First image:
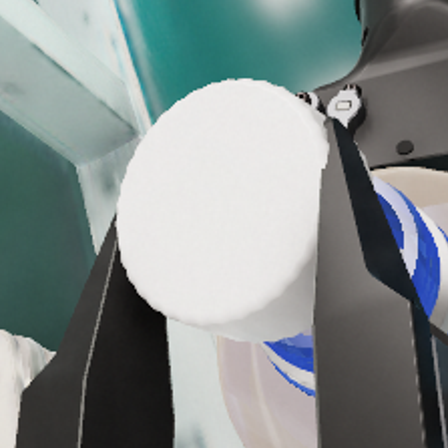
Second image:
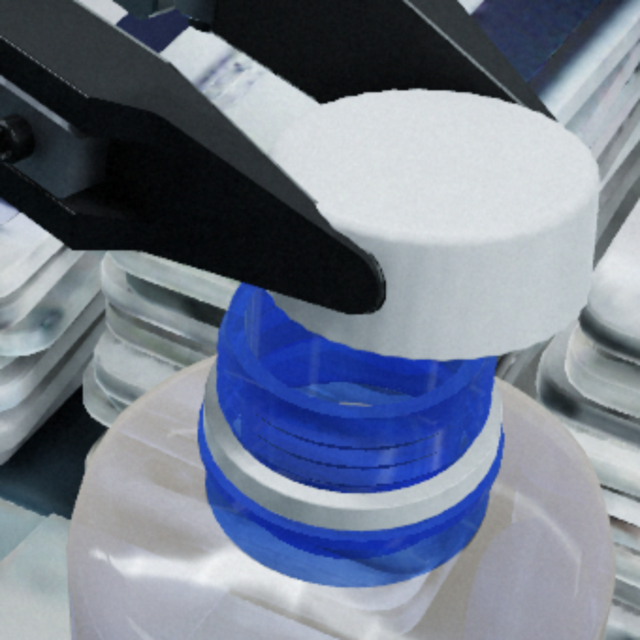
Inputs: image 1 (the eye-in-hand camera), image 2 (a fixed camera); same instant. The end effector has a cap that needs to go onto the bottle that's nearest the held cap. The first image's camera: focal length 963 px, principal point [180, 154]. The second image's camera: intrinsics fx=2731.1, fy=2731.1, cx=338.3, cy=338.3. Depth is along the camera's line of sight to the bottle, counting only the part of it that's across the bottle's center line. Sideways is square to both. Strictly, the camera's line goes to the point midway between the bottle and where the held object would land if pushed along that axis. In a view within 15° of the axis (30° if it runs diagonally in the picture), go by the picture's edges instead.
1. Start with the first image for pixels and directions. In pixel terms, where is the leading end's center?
[267, 223]

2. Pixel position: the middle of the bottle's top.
[320, 254]

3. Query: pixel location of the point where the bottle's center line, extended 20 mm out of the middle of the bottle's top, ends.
[269, 194]

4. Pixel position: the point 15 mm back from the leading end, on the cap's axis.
[213, 196]

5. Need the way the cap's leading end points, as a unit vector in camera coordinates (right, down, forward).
[0.58, 0.31, 0.76]

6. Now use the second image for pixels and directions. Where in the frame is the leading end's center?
[426, 277]

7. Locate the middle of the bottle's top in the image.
[359, 324]

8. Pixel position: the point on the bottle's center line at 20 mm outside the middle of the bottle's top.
[370, 187]

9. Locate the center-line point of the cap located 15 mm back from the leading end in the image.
[433, 158]

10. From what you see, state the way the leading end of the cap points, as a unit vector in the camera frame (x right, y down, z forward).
[-0.04, 0.86, 0.51]

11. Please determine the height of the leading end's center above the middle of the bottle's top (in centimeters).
0.6 cm

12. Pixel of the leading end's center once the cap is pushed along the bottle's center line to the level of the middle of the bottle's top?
[422, 316]

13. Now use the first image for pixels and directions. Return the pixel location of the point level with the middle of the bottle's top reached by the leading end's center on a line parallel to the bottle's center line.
[281, 239]

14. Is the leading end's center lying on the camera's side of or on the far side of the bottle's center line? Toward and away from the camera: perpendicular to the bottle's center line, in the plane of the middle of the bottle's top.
Far side

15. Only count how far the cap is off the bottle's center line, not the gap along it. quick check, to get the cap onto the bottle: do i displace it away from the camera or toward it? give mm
toward the camera, 7 mm

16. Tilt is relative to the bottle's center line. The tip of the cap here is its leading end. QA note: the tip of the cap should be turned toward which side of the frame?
Left

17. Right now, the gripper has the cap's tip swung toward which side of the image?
Right

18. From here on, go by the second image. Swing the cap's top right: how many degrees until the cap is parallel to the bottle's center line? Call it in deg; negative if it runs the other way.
2

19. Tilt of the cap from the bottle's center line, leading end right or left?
Right
